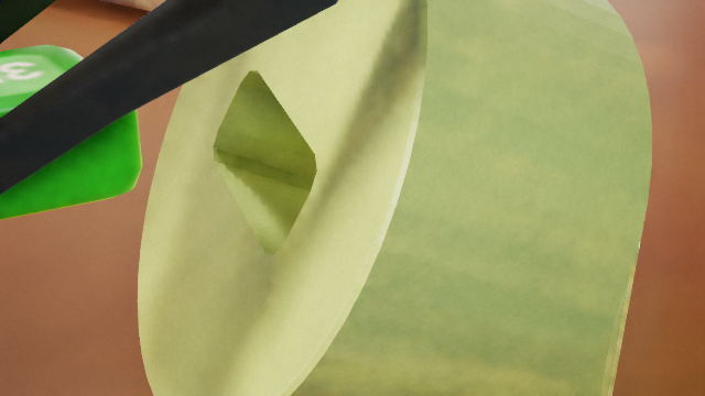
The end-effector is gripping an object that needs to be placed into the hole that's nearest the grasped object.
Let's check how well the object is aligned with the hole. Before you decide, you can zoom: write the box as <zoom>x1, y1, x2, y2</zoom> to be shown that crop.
<zoom>10, 0, 380, 370</zoom>
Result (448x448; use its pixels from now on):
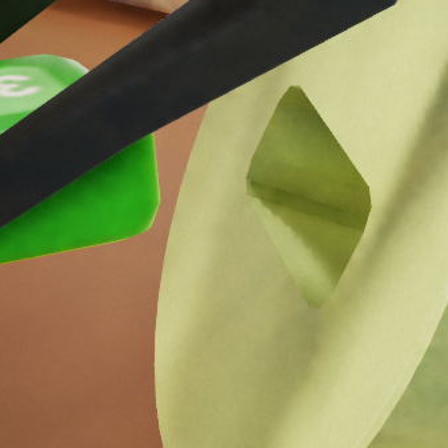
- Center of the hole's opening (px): (304, 191)
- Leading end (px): (121, 135)
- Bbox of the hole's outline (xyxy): [240, 74, 379, 322]
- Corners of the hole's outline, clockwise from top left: (291, 74), (379, 201), (317, 322), (240, 182)
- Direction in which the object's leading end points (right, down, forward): [0.90, -0.19, 0.39]
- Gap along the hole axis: 33.4 mm
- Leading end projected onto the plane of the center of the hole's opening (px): (306, 195)
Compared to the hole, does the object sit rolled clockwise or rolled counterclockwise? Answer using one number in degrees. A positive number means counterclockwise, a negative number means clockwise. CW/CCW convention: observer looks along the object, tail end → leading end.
+11
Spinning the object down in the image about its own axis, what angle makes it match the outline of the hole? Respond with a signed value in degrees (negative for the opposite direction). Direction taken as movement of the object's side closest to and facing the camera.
+11
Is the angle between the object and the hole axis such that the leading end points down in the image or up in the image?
Up
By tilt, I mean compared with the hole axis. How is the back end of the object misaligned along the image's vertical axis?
Tilted down
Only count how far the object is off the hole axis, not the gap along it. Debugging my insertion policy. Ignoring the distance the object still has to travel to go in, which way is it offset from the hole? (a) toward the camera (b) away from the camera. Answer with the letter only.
a
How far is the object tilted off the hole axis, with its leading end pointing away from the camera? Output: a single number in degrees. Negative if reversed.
-2
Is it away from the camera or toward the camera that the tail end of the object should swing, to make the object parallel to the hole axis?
Toward
